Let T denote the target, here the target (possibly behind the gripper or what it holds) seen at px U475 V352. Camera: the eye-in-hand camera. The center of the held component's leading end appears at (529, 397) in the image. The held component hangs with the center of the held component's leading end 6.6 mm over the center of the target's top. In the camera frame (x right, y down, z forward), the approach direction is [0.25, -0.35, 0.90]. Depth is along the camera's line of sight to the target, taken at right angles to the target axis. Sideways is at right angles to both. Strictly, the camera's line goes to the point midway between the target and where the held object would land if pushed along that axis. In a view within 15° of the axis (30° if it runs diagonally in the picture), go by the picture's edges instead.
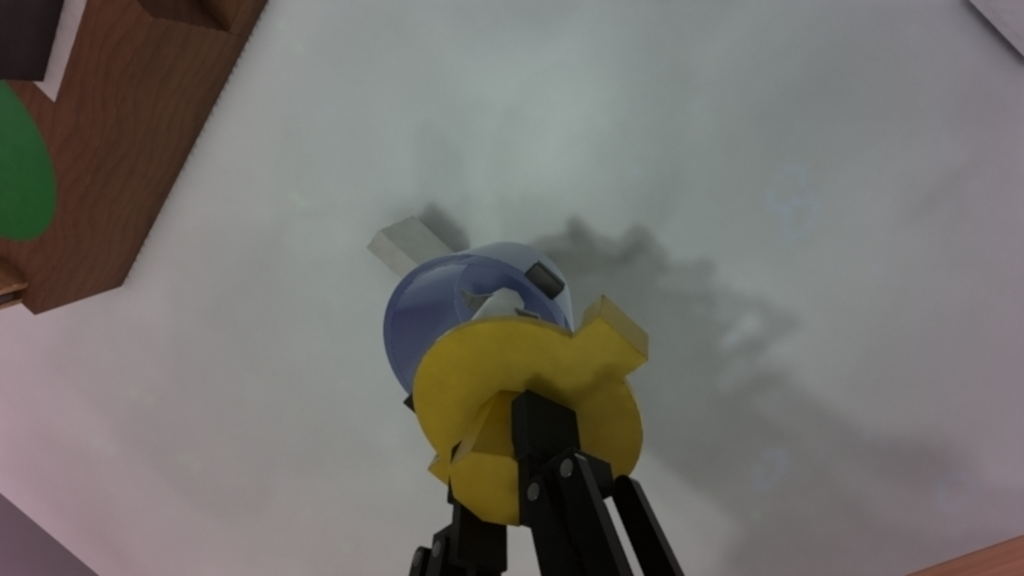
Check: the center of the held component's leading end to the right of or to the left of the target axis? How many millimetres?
22.4 mm right
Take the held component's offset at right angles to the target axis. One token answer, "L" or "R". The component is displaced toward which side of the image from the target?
R
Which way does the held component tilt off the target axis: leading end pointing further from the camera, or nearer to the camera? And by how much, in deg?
5° nearer
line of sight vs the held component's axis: 42°
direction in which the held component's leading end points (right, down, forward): [0.27, -0.43, 0.86]
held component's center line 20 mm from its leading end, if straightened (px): (514, 438)
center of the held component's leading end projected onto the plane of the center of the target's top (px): (534, 386)
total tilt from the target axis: 5°
